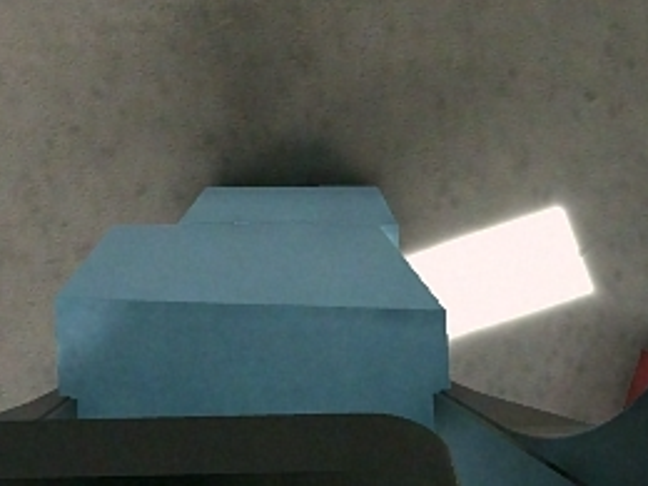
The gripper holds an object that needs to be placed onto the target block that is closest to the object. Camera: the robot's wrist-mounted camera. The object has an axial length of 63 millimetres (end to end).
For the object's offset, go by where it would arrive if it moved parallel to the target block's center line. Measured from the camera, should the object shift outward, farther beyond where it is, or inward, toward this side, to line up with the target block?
Outward

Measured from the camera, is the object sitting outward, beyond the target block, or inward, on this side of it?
Inward

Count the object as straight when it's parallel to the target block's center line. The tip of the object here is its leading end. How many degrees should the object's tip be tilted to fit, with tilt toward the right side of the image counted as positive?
4.6°

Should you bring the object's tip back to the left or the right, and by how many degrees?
The right, 4.6°

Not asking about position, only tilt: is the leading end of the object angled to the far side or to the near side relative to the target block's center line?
far side

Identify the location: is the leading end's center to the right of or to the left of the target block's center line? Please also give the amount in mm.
left, 10.0 mm

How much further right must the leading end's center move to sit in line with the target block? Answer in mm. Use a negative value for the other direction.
10.0

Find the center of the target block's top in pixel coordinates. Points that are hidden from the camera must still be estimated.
x=290, y=344

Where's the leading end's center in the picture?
x=247, y=355

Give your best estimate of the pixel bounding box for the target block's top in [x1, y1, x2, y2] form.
[176, 220, 409, 473]

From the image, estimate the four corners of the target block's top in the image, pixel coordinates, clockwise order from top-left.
x=176, y=221, x=399, y=220, x=409, y=473, x=182, y=468

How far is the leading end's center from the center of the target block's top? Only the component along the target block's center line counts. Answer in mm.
32.2 mm

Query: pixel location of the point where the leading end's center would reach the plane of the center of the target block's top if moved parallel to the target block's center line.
x=256, y=309

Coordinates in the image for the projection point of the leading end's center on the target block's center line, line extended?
x=287, y=397

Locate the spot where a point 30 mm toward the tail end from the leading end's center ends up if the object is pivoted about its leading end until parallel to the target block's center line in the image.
x=235, y=416
